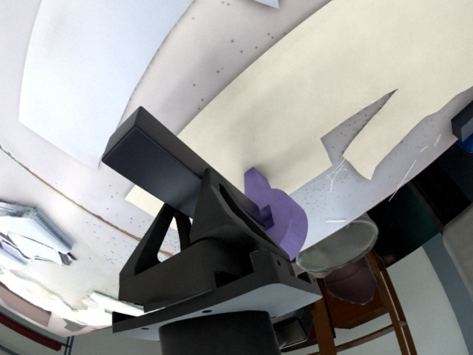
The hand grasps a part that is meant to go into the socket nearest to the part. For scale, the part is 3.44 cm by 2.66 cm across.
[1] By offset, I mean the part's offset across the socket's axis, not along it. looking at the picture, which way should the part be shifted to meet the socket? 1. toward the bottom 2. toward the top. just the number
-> 2

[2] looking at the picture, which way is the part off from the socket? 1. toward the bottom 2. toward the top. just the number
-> 1

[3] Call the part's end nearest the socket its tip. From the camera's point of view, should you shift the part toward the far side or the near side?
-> The near side

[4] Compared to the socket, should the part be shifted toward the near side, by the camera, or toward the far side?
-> Toward the near side, 3.8 mm.

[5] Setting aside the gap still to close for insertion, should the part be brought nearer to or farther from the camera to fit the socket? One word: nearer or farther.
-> nearer

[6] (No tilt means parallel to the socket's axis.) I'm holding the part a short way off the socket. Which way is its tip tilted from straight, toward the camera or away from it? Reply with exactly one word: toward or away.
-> away

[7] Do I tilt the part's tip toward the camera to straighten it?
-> Yes.

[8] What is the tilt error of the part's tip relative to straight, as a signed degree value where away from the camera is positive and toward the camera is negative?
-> +13°
